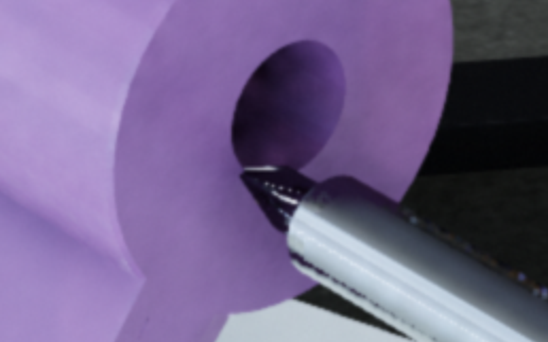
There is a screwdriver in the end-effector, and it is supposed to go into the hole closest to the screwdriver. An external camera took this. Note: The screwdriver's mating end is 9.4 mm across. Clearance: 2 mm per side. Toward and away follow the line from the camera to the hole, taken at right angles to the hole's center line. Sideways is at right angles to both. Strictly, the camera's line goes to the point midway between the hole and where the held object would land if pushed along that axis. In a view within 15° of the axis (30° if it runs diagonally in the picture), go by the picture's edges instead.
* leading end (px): [243, 175]
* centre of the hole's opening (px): [289, 110]
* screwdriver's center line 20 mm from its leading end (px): [392, 262]
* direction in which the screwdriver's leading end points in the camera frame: [-0.68, -0.35, 0.64]
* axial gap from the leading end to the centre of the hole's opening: 0.7 mm
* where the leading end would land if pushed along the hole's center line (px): [238, 171]
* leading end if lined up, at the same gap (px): [294, 113]

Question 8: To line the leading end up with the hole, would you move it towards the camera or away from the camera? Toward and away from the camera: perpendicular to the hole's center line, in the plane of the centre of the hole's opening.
away

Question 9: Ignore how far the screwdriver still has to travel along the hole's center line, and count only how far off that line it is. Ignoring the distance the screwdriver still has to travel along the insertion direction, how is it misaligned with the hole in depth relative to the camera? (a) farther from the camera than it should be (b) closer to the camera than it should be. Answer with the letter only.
b

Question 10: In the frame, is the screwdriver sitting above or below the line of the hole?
Below

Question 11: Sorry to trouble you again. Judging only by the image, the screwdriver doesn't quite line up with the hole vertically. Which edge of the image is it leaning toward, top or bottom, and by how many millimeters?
Bottom, 7.1 mm
